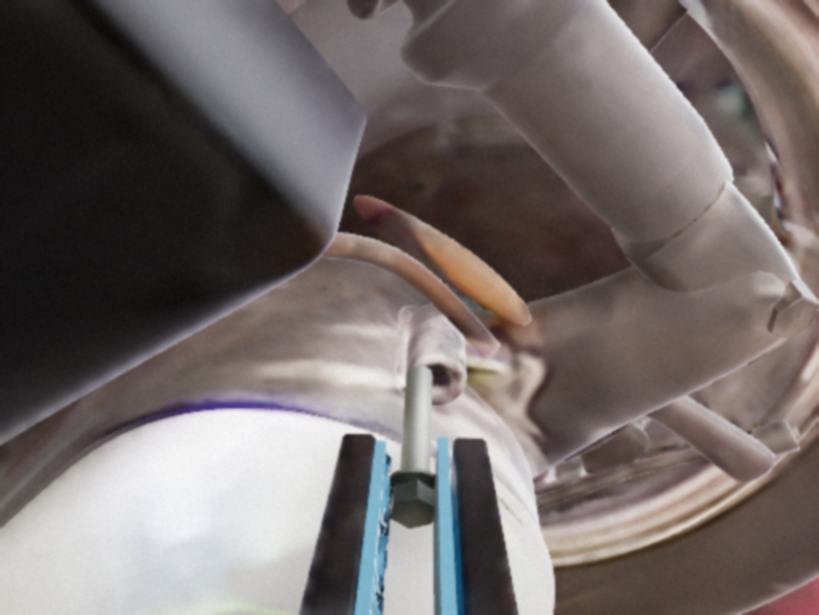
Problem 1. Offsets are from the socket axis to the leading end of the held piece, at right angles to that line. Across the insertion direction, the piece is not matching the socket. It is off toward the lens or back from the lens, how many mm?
Toward the lens, 6.9 mm.
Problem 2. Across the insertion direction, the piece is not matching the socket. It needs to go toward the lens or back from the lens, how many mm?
Back from the lens, 6.9 mm.
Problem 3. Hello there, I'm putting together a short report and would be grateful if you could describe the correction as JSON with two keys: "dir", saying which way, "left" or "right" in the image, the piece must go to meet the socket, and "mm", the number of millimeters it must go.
{"dir": "right", "mm": 3.8}
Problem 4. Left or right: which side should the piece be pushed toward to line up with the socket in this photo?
right
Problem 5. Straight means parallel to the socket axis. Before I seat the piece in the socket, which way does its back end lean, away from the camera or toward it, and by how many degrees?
Away from the camera, by 6 degrees.
